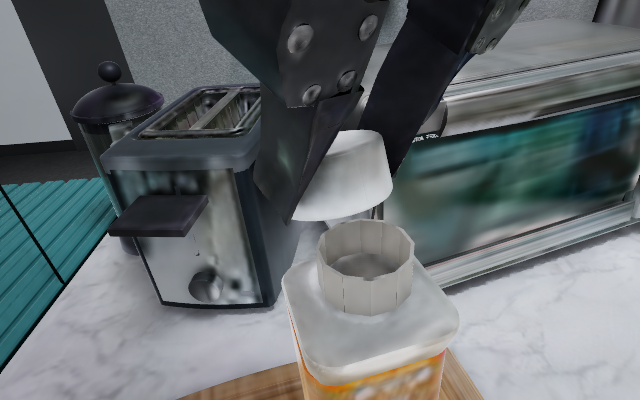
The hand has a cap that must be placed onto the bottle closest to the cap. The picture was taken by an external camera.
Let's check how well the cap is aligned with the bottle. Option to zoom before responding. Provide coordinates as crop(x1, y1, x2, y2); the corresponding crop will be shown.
crop(180, 100, 460, 380)
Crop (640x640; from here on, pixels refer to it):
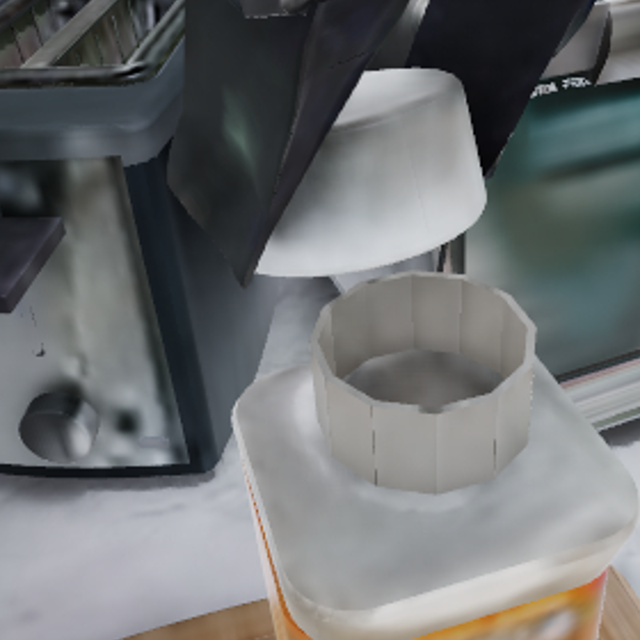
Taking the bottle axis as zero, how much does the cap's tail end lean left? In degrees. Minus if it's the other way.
8
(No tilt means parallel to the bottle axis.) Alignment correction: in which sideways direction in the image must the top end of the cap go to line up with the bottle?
Right
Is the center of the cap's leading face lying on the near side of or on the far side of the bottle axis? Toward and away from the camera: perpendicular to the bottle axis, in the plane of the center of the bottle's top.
far side
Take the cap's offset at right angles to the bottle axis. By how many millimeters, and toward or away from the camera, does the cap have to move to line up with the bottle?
5.5 mm toward the camera.
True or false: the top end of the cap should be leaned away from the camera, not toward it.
False
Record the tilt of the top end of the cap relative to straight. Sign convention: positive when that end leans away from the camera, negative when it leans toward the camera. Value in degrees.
12°
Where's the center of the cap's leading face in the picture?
(354, 224)
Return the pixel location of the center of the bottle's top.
(422, 334)
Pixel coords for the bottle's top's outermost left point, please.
(309, 338)
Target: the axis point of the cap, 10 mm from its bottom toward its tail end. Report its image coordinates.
(341, 165)
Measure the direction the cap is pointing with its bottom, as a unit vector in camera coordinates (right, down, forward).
[0.20, 0.92, 0.32]
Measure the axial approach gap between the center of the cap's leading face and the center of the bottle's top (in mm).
18.2
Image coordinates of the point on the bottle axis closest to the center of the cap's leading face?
(420, 240)
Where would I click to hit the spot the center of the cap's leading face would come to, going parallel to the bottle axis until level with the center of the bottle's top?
(359, 316)
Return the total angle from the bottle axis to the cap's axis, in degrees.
14
